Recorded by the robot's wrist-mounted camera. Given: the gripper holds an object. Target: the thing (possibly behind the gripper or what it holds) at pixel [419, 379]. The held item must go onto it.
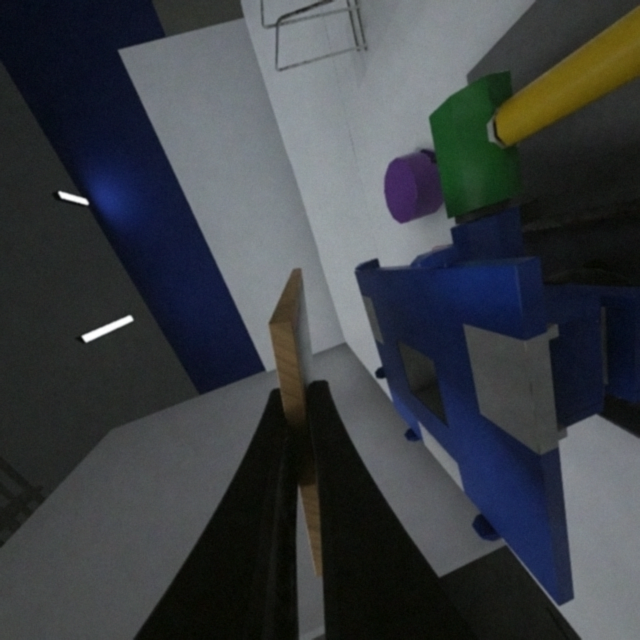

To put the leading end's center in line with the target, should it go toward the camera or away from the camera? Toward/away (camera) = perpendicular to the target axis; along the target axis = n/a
toward
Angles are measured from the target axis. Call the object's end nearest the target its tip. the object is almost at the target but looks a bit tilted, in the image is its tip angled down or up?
its tip is angled down.
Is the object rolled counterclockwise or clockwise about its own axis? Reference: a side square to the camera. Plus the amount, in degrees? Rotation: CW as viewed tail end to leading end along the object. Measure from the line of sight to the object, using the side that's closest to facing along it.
clockwise, 34 degrees
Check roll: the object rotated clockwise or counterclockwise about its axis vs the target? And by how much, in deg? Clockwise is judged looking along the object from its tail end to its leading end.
clockwise, 7 degrees
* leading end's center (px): (312, 381)
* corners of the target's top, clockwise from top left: (353, 270), (517, 263), (560, 611), (394, 408)
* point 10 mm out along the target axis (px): (400, 387)
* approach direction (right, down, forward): [0.93, -0.35, 0.08]
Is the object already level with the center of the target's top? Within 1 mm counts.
no
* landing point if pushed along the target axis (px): (394, 348)
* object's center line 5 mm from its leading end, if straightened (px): (303, 384)
